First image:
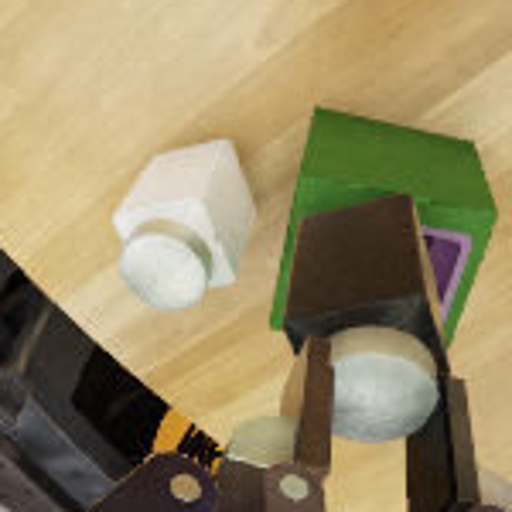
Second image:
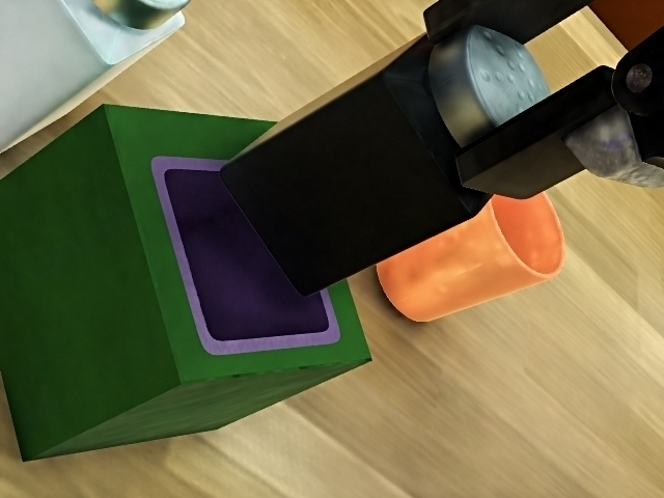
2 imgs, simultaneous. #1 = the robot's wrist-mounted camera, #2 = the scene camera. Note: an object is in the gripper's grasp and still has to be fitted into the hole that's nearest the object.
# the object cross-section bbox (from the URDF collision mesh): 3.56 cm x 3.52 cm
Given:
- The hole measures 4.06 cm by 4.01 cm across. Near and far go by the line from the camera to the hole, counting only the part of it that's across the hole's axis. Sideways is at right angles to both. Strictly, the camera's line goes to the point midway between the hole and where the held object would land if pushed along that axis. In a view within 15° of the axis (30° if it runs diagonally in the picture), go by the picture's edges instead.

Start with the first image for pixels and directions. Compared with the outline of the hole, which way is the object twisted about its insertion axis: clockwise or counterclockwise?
It's twisted counterclockwise.

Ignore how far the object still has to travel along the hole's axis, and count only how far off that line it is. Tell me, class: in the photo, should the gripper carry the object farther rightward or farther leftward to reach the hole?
It should carry it farther rightward.

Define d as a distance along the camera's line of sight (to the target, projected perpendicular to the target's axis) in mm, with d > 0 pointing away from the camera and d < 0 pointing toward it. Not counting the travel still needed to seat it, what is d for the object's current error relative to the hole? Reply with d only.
-15

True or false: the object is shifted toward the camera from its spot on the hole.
True
